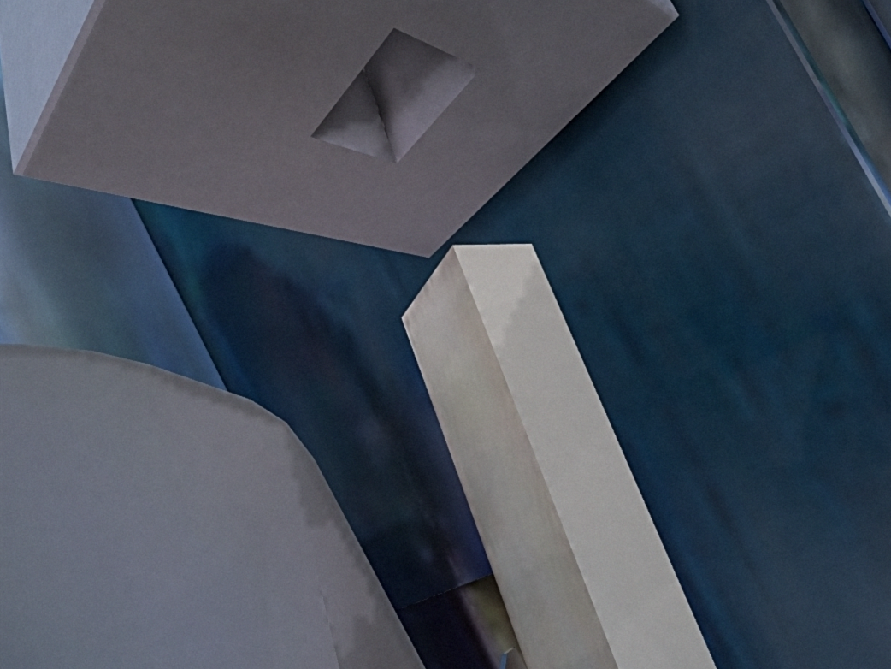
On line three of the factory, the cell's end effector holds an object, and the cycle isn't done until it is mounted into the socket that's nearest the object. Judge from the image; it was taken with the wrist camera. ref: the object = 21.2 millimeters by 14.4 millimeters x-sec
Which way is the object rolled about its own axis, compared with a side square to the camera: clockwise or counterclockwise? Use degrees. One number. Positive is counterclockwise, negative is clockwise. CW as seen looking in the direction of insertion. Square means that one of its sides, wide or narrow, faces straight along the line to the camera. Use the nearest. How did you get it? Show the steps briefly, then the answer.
Across its leading end, its midline runs from [424, 281] to [501, 278]
Square to the camera, that would run from [422, 296] to [505, 264]
So it's rolled about 35° clockwise
=> -35
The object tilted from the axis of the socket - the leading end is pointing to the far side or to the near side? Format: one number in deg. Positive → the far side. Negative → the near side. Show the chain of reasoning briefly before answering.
If it were straight, the object would be seen about 61° from end-on
It's seen about 62° from end-on
Its tail end leans 62 - 61 = 1° to the far side, so its leading end points to the near side
=> -1
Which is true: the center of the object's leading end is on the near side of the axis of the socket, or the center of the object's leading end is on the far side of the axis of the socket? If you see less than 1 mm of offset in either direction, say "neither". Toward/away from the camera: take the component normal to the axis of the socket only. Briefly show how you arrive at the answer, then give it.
Leading end at [464, 280], socket at [395, 102]
Gap along the axis ≈ 32.7 mm
Pushed straight in, it lands at [408, 128]
Its miss has a component of 28.3 px to the far side
Scale that way ≈ 4.03 px/mm
Offset = 28.3 / 4.03 = 7.0 mm
=> far side
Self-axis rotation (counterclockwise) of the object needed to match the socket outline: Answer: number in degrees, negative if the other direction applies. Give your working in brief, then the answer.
Across its leading end, its midline runs from [424, 281] to [501, 278]
Matched to the socket, that would run from [430, 275] to [495, 284]
So it's rolled about 15° counterclockwise
=> -15
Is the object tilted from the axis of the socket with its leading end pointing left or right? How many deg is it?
left, 1°
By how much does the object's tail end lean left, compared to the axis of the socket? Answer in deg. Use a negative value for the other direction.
-1
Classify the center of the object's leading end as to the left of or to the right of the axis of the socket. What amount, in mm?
right, 0.6 mm
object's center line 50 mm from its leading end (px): [581, 578]
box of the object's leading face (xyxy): [401, 240, 530, 317]
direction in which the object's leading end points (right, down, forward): [-0.36, -0.86, 0.35]
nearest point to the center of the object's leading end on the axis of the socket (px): [453, 260]
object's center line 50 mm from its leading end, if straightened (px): [575, 580]
